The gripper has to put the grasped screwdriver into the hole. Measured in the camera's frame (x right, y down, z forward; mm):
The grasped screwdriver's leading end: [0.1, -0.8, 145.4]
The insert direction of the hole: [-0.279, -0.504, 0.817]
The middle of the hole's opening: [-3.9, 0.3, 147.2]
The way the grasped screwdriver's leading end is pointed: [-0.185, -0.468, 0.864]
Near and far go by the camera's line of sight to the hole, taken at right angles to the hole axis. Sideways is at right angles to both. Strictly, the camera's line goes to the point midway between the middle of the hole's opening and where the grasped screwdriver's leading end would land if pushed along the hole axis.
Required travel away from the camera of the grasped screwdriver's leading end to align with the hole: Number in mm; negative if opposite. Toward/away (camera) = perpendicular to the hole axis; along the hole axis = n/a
0

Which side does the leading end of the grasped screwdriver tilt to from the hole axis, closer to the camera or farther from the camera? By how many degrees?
Farther, 5°

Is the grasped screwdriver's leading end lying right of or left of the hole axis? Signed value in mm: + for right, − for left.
+4

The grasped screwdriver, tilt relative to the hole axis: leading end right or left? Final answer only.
Right
